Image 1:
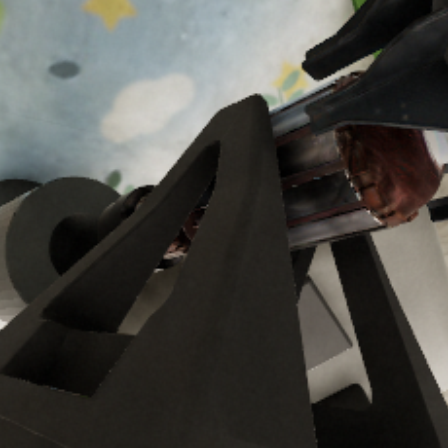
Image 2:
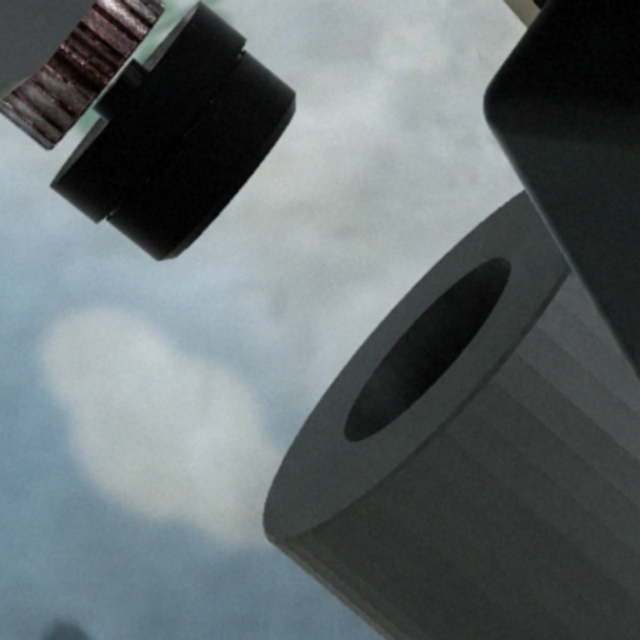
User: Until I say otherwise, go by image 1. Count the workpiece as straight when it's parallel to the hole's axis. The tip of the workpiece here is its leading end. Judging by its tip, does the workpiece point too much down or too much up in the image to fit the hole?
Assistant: down
